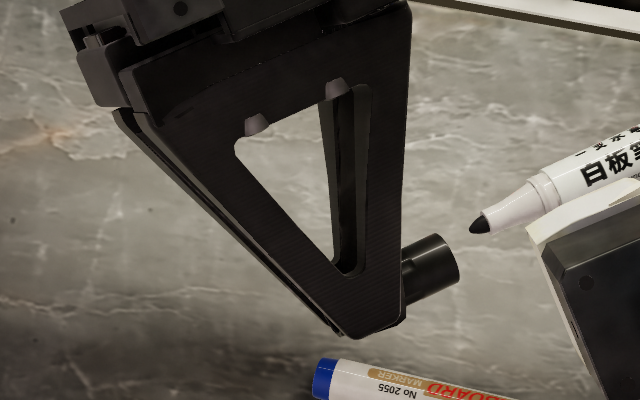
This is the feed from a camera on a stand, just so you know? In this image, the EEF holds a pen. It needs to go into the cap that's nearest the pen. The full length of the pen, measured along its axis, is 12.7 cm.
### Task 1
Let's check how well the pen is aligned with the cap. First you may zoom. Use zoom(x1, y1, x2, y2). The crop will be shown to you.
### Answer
zoom(360, 140, 570, 350)
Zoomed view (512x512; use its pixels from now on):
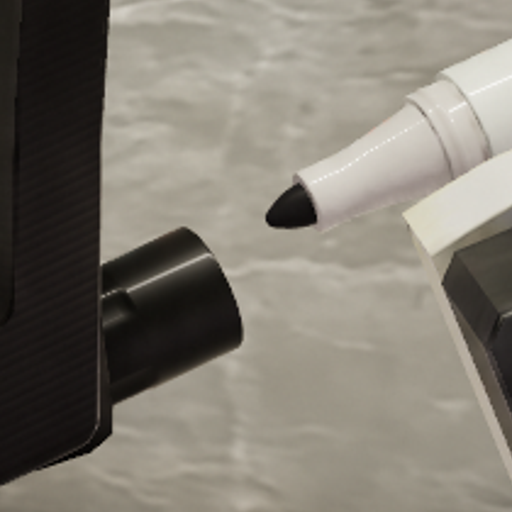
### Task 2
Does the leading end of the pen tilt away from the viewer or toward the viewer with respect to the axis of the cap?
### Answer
Away
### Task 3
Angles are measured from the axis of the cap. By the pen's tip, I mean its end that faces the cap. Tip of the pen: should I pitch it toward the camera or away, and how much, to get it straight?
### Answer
Toward, 4°
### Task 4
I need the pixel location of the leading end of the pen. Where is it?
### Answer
(266, 222)
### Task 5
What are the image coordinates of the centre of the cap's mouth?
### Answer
(209, 287)
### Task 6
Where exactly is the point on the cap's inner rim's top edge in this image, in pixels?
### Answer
(184, 234)
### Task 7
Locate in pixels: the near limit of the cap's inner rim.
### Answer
(225, 279)
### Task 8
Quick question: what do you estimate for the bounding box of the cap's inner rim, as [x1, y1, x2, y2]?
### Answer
[180, 234, 239, 339]
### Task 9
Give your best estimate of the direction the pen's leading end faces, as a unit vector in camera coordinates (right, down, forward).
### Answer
[-0.90, 0.40, -0.16]
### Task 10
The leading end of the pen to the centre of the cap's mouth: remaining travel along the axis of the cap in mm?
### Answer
8.4 mm
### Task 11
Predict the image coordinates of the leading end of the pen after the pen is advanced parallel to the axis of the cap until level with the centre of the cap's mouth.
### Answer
(197, 254)
